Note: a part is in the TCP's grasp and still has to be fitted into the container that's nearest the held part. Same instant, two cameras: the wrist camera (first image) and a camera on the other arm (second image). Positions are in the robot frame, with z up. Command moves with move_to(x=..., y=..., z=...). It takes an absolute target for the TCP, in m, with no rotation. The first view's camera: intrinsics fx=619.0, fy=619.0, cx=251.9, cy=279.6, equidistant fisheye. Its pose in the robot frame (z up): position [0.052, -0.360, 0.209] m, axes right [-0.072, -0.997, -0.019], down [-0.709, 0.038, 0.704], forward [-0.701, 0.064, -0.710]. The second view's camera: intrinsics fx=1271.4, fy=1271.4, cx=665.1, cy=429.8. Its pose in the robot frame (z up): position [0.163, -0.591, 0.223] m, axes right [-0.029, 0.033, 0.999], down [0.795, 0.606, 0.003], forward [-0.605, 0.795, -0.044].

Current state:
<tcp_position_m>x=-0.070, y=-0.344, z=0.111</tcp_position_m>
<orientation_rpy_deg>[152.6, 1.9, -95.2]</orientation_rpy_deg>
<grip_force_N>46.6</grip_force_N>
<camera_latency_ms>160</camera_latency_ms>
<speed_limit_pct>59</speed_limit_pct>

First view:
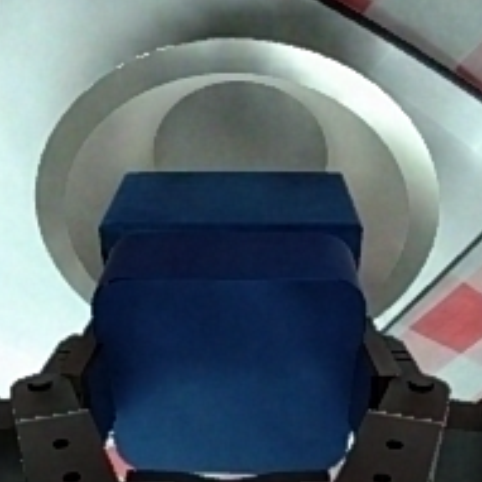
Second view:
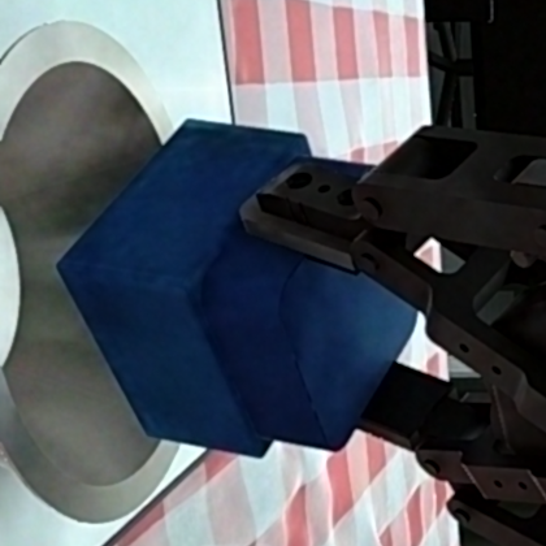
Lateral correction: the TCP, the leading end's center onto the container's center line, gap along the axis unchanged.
move_to(x=-0.071, y=-0.344, z=0.111)

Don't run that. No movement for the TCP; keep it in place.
move_to(x=-0.070, y=-0.344, z=0.111)

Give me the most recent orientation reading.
[152.6, 1.9, -95.2]
